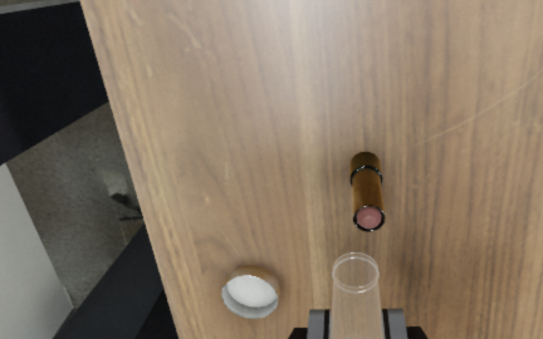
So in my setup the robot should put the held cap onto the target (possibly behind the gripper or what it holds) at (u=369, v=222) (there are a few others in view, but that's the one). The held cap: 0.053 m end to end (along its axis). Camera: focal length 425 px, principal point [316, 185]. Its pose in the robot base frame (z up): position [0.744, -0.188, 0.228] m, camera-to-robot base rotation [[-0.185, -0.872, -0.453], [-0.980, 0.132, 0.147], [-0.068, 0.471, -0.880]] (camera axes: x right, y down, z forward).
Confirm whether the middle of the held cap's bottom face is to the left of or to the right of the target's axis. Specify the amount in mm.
left, 7 mm
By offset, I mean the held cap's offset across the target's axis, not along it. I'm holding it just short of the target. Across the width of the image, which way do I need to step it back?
To the right.
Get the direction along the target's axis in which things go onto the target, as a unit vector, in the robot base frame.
[0.00, 0.00, -1.00]
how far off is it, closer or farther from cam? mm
farther, 1 mm
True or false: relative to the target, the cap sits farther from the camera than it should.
True
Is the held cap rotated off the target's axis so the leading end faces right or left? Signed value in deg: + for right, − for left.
0
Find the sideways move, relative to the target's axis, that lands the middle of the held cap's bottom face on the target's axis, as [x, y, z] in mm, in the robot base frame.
[0.6, -6.9, 0.0]
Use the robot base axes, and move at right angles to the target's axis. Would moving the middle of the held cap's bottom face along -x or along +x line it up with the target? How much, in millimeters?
+x, 1 mm
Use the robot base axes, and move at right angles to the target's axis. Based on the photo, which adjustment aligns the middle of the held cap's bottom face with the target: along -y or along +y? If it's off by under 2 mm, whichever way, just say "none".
-y
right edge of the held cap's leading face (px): [378, 269]
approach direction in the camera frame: [0.07, -0.47, 0.88]
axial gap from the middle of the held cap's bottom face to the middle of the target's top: 32 mm
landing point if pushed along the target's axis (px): [354, 225]
